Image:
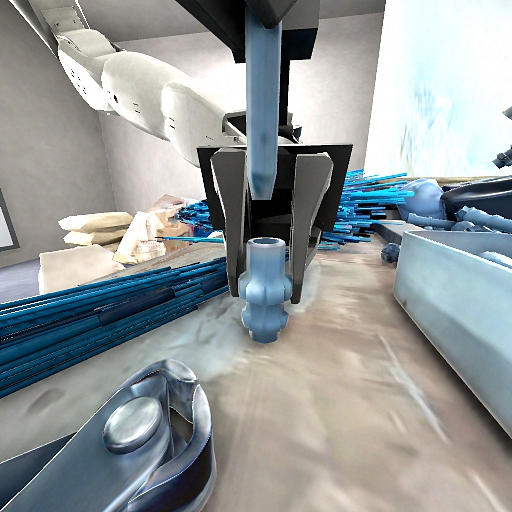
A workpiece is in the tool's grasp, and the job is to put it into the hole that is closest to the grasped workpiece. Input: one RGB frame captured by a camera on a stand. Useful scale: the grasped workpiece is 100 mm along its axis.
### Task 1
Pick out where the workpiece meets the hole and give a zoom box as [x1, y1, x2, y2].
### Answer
[120, 60, 370, 310]
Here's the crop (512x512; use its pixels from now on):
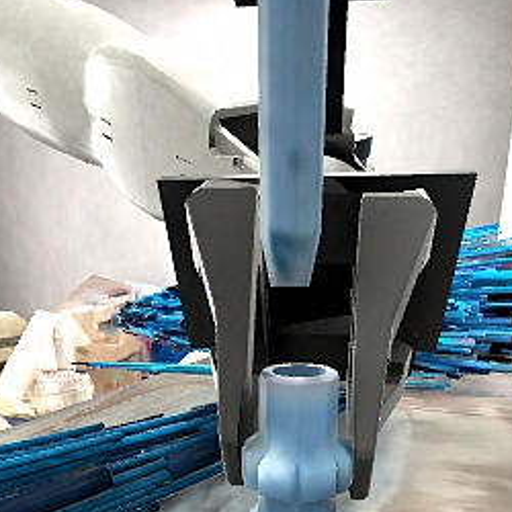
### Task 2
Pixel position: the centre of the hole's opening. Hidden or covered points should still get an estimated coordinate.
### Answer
[299, 371]
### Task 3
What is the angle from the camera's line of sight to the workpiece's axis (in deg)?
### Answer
89 degrees
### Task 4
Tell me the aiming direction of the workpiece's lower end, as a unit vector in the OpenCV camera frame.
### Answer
[-0.01, 0.96, 0.27]
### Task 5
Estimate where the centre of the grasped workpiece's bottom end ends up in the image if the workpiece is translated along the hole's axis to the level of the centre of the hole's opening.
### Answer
[289, 372]
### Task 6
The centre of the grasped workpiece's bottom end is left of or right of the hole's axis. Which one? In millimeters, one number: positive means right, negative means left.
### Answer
-2
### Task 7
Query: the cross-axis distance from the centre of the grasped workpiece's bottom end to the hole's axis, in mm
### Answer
2 mm
